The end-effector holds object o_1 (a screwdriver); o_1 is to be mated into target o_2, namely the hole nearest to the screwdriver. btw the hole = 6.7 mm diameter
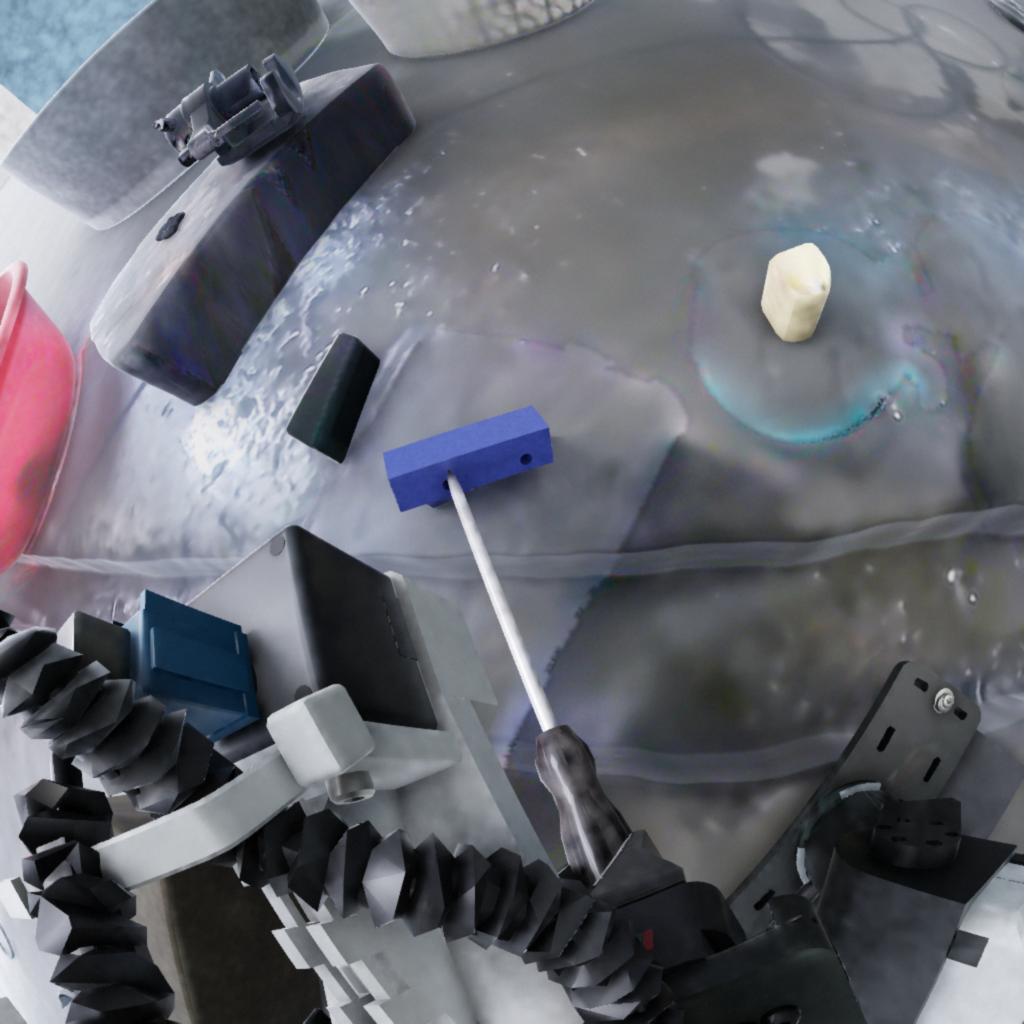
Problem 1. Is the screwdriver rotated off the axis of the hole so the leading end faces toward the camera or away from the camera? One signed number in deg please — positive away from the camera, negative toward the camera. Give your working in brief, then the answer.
Leading end at x=448, y=470
50 mm back along its center line: x=476, y=543
If it were straight, that would be at x=472, y=531
The difference has a component of 12.9 px away from the camera
At about 1.72 px/mm, that's 12.9 / 1.72 = 7.5 mm
Its tail end leans asin(7.5 / 50) = 9° that way, so its leading end points toward the camera
Answer: -9
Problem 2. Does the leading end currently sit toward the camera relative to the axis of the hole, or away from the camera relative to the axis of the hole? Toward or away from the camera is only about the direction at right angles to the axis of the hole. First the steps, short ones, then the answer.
Leading end at x=448, y=470, hole at x=448, y=484
Gap along the axis ≈ 0.8 mm
Pushed straight in, it lands at x=448, y=469
Its miss has a component of 13.9 px toward the camera
Scale that way ≈ 1.62 px/mm
Offset = 13.9 / 1.62 = 8.6 mm
Answer: toward
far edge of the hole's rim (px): x=450, y=489
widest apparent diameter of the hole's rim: 13 px
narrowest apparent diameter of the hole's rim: 11 px
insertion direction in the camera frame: [-0.30, -0.58, 0.75]
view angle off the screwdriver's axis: 43 deg
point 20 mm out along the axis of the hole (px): x=457, y=507
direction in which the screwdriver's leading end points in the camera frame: [-0.33, -0.69, 0.65]
